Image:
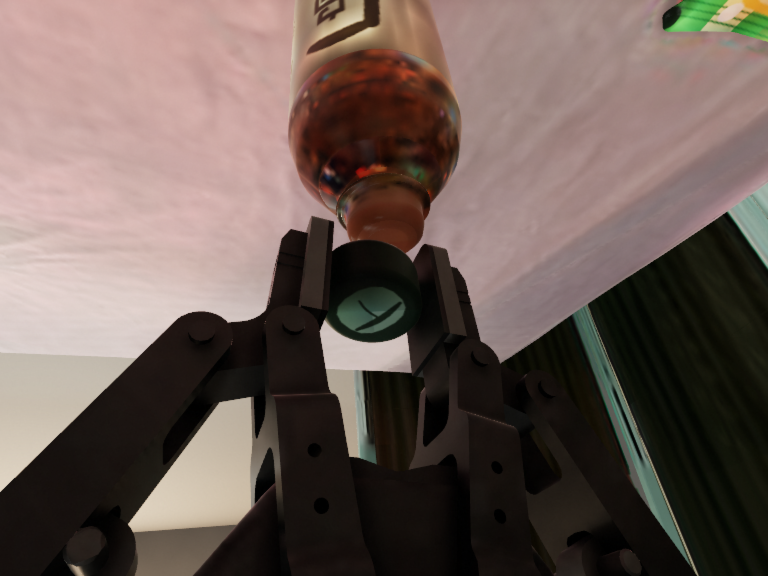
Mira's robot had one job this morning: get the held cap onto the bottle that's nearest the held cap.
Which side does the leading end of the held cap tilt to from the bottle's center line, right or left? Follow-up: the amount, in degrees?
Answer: right, 1°
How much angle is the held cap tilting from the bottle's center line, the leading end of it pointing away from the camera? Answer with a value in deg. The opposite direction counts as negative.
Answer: 14
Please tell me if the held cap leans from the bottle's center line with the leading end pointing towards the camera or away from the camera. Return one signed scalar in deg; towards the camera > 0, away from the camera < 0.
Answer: -14
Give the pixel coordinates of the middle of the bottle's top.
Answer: (387, 242)
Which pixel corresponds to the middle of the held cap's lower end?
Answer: (368, 275)
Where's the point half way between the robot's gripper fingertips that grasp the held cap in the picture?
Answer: (371, 266)
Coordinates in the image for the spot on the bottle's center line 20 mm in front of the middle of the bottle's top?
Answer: (394, 293)
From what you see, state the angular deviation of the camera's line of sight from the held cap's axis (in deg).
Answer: 41°
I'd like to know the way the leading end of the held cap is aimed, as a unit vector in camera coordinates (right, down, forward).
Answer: [-0.06, -0.68, 0.73]
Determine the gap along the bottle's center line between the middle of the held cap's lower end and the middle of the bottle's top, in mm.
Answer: 12.2 mm
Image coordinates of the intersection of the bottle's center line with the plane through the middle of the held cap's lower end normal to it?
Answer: (391, 272)
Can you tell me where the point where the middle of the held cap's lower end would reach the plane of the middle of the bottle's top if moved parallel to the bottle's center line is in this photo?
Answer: (365, 245)
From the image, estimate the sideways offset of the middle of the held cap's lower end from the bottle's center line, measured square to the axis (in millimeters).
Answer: 7.3 mm
